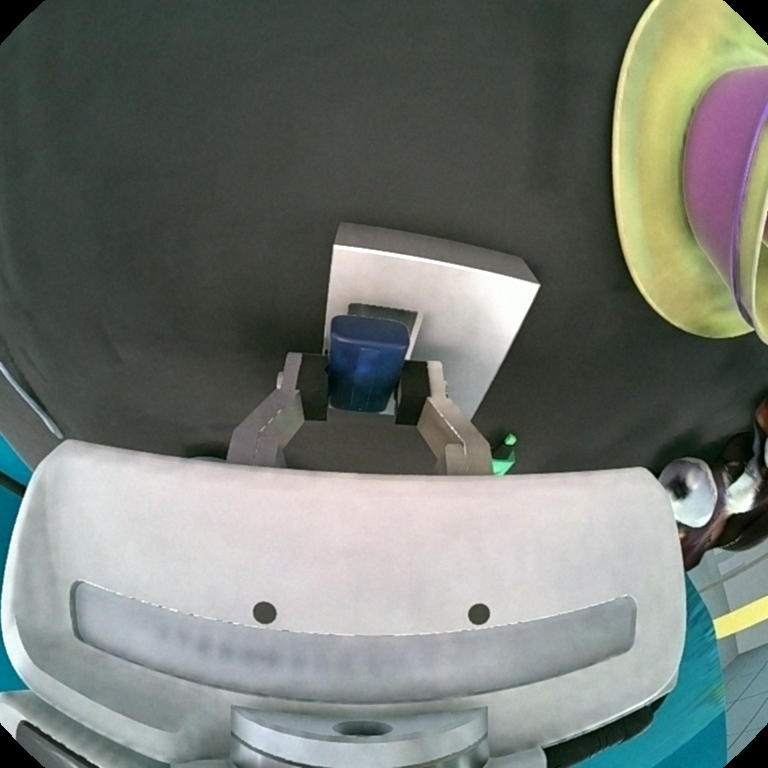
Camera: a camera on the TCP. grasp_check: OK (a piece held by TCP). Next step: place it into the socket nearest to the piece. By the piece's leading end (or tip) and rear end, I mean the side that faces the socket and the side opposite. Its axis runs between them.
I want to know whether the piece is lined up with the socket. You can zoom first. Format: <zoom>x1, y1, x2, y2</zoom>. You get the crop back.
<zoom>290, 260, 510, 480</zoom>
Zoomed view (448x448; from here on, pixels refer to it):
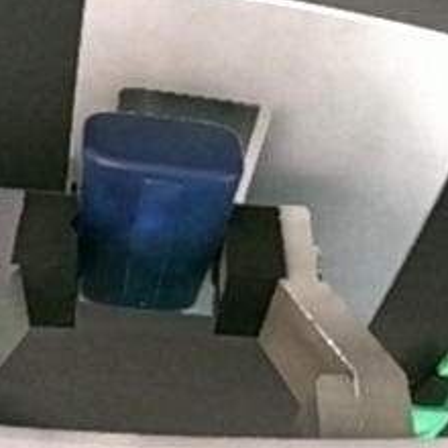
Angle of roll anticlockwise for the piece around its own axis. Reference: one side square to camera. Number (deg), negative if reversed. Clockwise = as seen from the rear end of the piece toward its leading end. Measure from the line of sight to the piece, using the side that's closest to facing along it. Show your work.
Across its leading end, its midline runs from (84, 186) to (213, 200)
Square to the camera, that would run from (84, 189) to (214, 196)
So it's rolled about 5° clockwise
So: -5
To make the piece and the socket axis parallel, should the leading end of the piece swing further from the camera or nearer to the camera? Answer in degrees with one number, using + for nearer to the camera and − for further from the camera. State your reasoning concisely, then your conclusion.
Leading end at (149, 193)
10 mm back along its center line: (146, 236)
If it were straight, that would be at (147, 232)
The difference has a component of 4.0 px further from the camera
At about 4.3 px/mm, that's 4.0 / 4.3 = 0.9 mm
Its rear end leans asin(0.9 / 10) = 5° that way, so its leading end points nearer to the camera
So: -5
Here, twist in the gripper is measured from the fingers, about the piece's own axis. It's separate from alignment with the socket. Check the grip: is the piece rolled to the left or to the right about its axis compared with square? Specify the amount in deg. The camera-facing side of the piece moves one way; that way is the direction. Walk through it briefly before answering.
Across its leading end, its midline runs from (84, 186) to (213, 200)
Square in the fingers, that would run from (84, 188) to (213, 197)
So it's rolled about 3° to the right
So: Right, 3°
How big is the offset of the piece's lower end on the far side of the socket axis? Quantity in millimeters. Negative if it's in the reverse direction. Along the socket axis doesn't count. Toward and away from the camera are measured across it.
-3.4
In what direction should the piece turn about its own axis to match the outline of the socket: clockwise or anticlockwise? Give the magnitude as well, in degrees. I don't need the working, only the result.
Clockwise, 1°
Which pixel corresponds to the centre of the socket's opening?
(178, 183)
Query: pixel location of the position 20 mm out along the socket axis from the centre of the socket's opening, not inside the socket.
(177, 261)
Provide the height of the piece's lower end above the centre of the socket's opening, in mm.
6.9 mm
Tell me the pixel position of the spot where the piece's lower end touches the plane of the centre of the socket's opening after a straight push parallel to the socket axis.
(150, 168)
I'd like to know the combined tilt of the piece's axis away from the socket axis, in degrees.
5°
